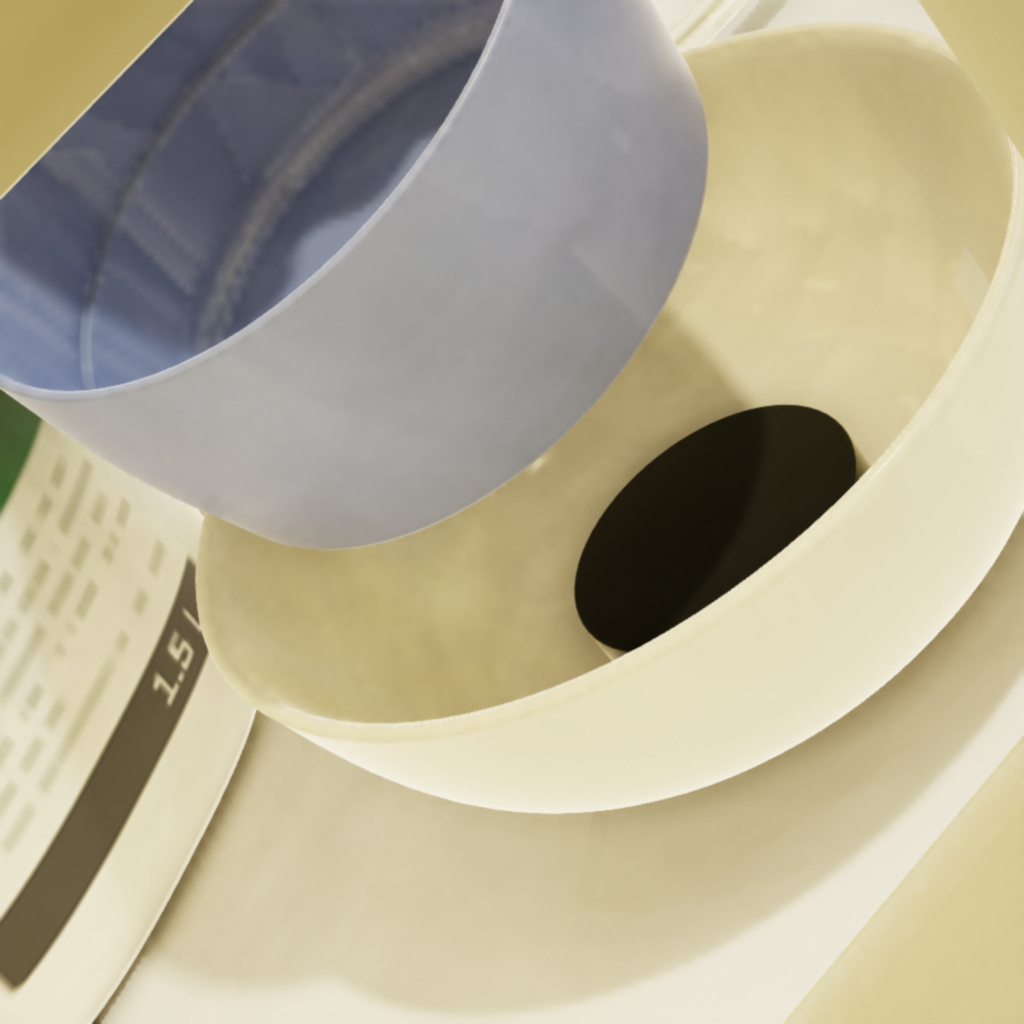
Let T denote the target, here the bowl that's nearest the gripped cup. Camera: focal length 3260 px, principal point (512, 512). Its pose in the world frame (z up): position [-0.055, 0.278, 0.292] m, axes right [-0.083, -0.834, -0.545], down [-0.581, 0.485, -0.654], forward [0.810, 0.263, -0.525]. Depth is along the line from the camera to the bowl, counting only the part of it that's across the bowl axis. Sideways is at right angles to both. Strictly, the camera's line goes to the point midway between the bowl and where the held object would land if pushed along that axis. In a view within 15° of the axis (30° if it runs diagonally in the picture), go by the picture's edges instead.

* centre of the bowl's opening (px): (589, 360)
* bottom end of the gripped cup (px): (446, 277)
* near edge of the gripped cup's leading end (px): (578, 436)
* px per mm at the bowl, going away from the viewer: 3.5
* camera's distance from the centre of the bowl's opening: 47.3 cm
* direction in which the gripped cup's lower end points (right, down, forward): [0.58, 0.50, 0.64]
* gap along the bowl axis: 15 mm
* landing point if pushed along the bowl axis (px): (502, 346)
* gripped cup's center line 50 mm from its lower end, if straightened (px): (247, 29)

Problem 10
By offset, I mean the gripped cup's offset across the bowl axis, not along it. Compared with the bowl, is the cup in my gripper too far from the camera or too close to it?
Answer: It's too far from the camera.

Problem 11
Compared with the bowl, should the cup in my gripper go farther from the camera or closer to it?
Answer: It should go closer to the camera.

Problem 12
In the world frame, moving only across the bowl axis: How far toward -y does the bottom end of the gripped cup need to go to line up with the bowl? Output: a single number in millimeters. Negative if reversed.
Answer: 13

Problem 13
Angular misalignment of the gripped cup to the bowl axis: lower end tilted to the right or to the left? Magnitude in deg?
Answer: right, 7°

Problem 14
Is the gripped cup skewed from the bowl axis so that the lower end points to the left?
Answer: no

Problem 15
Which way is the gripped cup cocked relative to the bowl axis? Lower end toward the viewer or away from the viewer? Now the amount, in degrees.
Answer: away, 9°

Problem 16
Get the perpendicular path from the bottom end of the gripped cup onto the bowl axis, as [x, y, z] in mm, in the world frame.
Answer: [-16.2, -13.5, 0.0]

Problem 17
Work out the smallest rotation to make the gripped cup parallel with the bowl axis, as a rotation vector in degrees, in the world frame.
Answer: [4, 11, 0]
